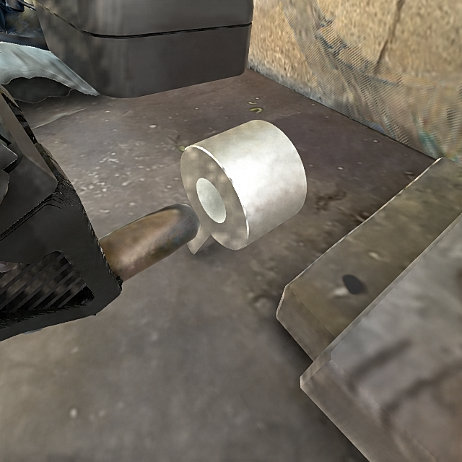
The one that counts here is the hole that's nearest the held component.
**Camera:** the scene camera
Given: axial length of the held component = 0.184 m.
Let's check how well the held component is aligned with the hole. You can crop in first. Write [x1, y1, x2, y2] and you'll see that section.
[80, 120, 260, 300]
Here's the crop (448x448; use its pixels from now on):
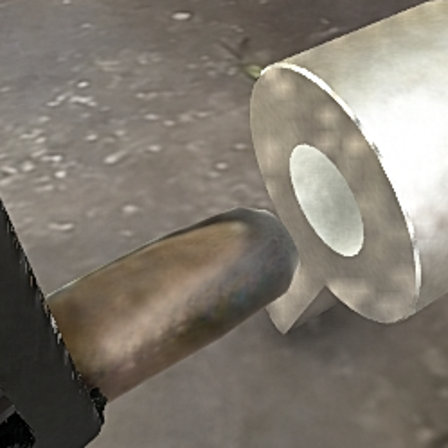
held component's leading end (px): (283, 239)
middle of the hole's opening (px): (325, 202)
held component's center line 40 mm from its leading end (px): (106, 335)
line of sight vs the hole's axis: 66°
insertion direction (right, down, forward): [0.78, -0.47, 0.41]
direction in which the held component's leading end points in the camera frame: [0.78, -0.47, 0.41]
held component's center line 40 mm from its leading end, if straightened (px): (105, 333)
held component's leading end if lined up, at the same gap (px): (286, 222)
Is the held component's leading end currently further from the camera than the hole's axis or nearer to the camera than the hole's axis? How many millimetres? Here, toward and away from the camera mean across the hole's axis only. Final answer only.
further, 6.1 mm
